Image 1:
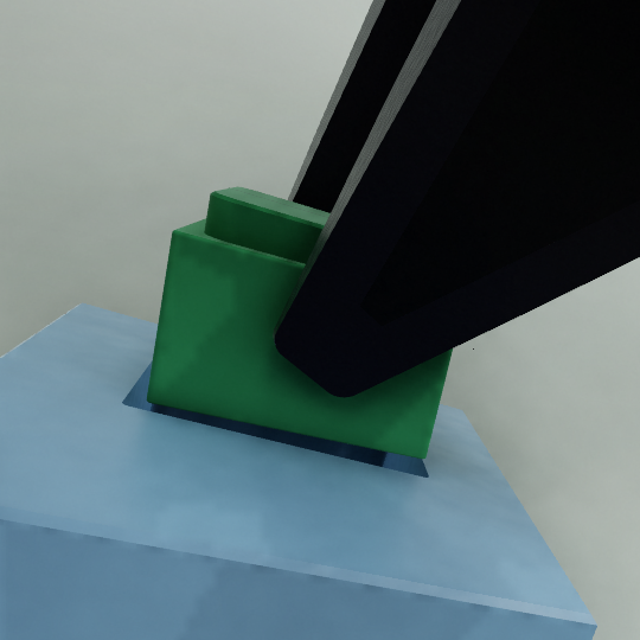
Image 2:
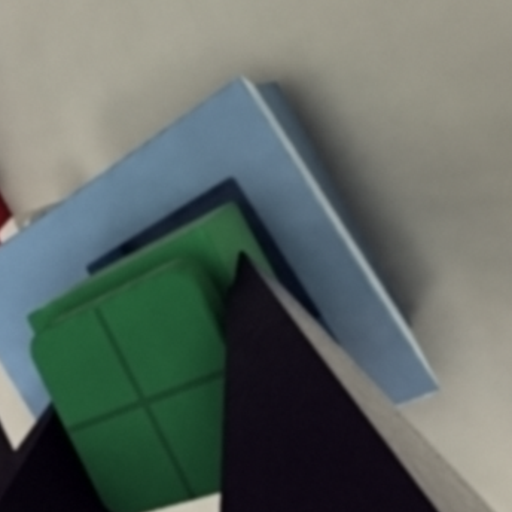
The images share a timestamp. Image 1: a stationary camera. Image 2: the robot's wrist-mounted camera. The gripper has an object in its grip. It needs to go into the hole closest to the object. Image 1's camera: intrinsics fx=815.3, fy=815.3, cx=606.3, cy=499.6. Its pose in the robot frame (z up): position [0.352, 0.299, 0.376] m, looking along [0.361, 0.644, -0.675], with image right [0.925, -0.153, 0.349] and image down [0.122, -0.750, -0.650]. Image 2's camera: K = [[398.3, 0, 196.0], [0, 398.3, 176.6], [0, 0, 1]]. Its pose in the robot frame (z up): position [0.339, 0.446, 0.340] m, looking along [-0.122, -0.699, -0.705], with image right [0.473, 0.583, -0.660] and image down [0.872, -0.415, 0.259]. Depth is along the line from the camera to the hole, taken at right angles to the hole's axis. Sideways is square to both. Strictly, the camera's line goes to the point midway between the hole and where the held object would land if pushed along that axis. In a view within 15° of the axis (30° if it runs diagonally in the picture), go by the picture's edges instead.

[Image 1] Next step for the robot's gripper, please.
Tilt the object's back end 3° to the right, pivoting on its leading end. Turn it 3° anticlockwise, as seen from its back end. Shift the object 1.3 mm to the left and 1.1 mm further from the camera. Then push it straight in.
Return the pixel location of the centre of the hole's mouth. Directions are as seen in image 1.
(288, 404)
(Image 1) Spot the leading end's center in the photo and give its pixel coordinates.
(301, 399)
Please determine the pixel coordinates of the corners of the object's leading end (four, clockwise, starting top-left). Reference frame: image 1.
(194, 346), (411, 396), (426, 460), (144, 402)
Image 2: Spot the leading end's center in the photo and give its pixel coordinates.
(200, 317)
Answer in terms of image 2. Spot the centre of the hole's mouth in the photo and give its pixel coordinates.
(204, 304)
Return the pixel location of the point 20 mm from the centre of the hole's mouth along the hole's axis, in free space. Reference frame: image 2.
(169, 372)
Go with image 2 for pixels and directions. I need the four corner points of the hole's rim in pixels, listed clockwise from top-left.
(84, 266), (232, 174), (343, 348), (179, 418)
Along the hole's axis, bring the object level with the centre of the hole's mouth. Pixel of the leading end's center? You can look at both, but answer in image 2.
(202, 313)
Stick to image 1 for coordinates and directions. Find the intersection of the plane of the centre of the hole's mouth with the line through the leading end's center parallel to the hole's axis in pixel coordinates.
(298, 409)
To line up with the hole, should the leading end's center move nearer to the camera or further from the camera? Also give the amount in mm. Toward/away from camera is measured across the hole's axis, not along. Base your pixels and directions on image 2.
Nearer, 1.7 mm
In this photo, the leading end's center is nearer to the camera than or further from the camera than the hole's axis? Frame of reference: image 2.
Further
